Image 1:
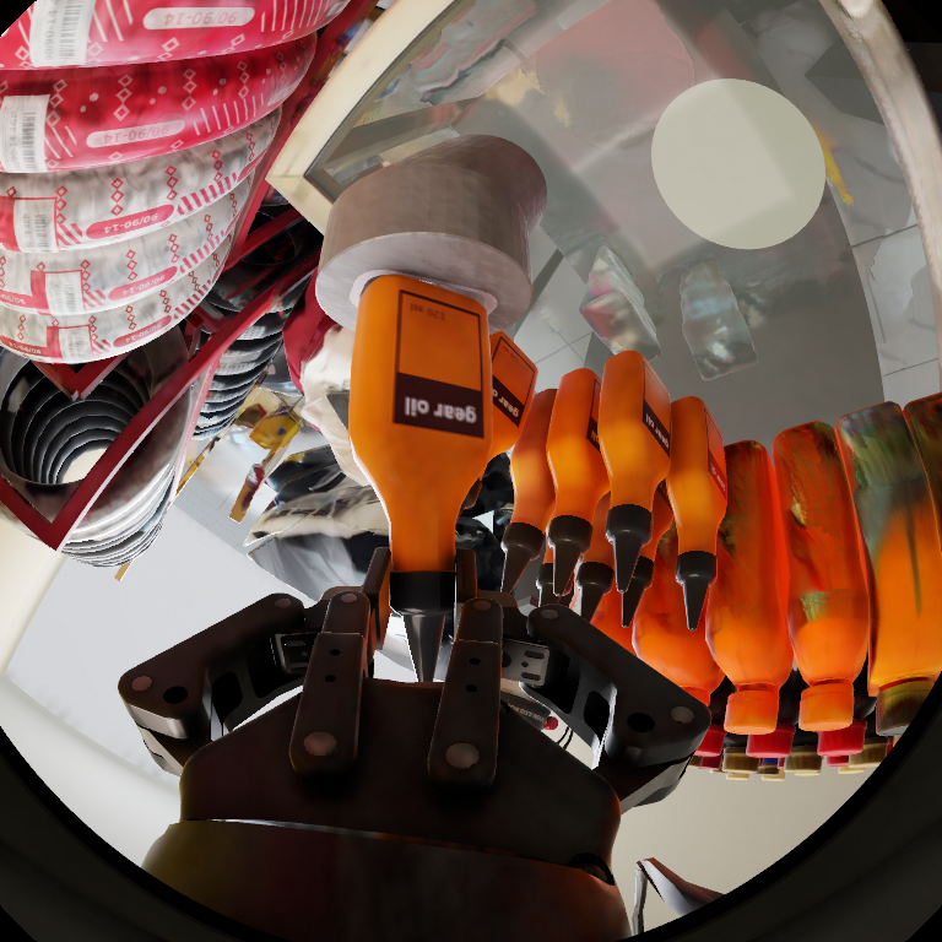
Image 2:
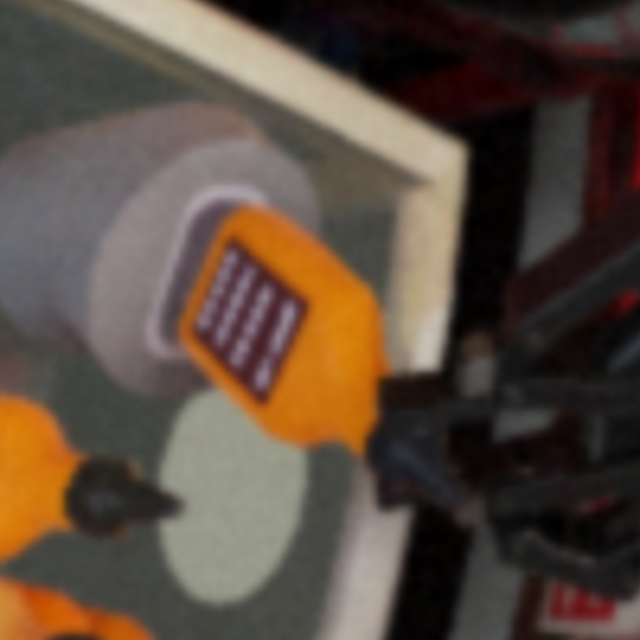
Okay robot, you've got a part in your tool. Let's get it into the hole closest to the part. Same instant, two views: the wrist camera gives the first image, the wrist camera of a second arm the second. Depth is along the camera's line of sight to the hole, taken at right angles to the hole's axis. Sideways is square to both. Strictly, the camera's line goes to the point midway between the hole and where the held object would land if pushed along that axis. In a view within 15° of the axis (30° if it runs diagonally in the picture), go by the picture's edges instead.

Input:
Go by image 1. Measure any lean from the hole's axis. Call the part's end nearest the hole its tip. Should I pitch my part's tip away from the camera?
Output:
No.

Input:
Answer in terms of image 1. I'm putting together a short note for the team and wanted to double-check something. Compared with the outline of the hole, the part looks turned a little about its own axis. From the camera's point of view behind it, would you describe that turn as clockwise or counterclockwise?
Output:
Clockwise

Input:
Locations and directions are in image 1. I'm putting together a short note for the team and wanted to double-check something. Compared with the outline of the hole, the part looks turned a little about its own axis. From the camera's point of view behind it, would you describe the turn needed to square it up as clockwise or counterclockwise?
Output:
Counterclockwise

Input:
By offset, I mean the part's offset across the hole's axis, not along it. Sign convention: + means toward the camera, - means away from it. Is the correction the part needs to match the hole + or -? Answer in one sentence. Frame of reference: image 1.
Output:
The correction is -.

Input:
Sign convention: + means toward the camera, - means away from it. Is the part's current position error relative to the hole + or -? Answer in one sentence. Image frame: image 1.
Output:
The error is +.

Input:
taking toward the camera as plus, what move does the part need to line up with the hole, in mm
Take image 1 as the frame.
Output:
-6.4 mm
